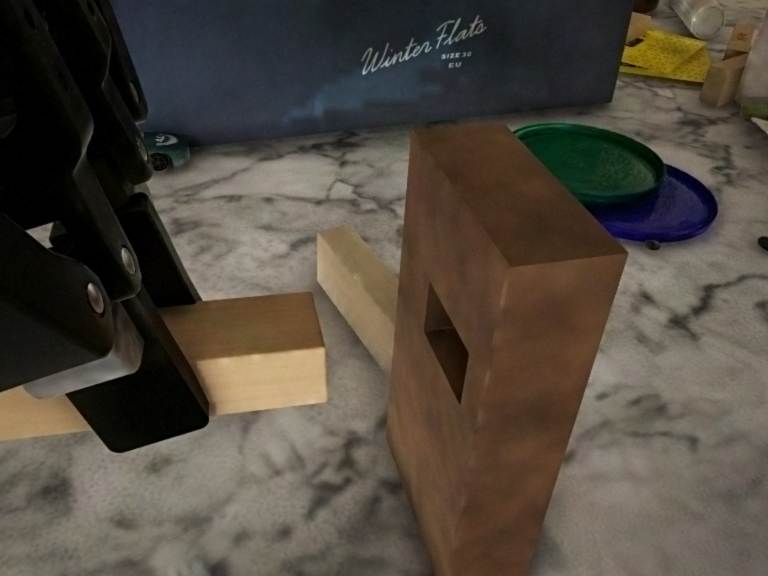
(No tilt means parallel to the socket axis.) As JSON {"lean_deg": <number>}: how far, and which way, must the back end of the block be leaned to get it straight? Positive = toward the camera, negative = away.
{"lean_deg": 3.7}
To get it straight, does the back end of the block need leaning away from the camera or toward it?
Toward the camera
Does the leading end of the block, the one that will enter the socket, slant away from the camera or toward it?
toward
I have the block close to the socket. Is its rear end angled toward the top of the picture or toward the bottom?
Top
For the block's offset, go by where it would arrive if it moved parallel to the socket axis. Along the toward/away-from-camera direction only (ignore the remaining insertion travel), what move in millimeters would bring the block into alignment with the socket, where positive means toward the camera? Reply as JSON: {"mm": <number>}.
{"mm": 5.7}
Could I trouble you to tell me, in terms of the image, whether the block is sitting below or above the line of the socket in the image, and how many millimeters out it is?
Above, 3.5 mm
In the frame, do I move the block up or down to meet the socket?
down
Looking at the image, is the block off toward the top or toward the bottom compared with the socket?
It's off toward the top of the image.
